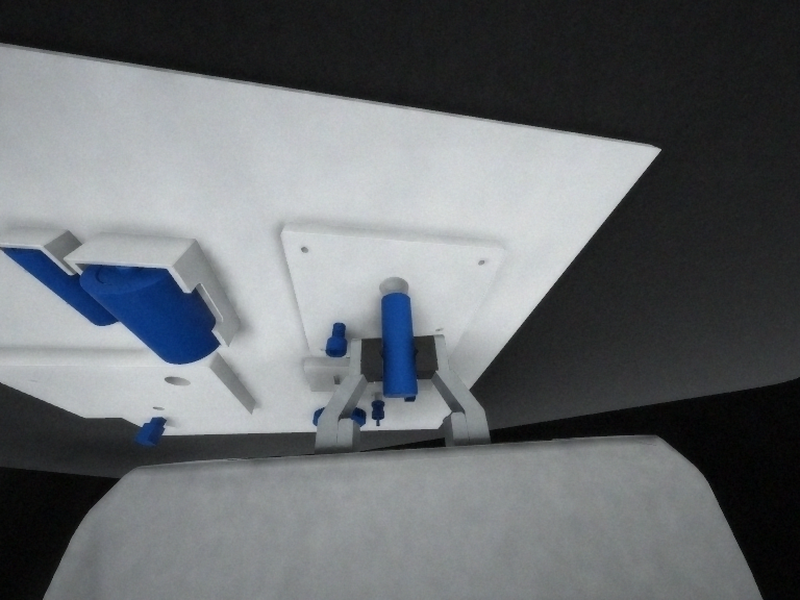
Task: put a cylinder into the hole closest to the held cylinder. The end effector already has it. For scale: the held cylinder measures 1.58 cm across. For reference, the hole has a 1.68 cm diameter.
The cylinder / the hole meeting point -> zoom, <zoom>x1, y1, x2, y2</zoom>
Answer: <zoom>290, 210, 470, 390</zoom>
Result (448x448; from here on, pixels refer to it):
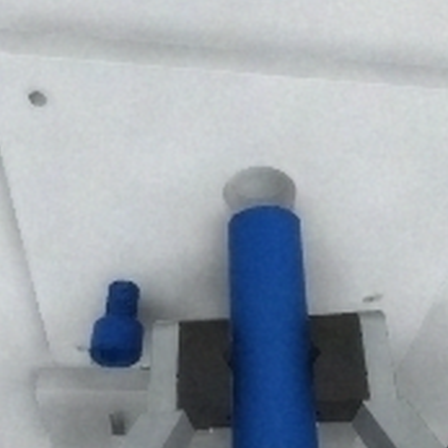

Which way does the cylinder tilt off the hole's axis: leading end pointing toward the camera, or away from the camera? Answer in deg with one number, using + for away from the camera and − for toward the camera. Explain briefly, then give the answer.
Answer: Leading end at (264, 222)
30 mm back along its center line: (270, 359)
If it were straight, that would be at (271, 342)
The difference has a component of 21.7 px away from the camera
At about 2.8 px/mm, that's 21.7 / 2.8 = 7.8 mm
Its rear end leans asin(7.8 / 30) = 15° that way, so its leading end points toward the camera
So: -15
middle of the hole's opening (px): (259, 194)
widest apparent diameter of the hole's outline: 73 px
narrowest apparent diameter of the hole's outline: 52 px
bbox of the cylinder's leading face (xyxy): [227, 204, 300, 239]
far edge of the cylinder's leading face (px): (265, 239)
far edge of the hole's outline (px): (261, 219)
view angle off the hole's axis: 44°
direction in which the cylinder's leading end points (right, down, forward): [-0.05, -0.88, 0.47]
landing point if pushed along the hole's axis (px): (262, 191)
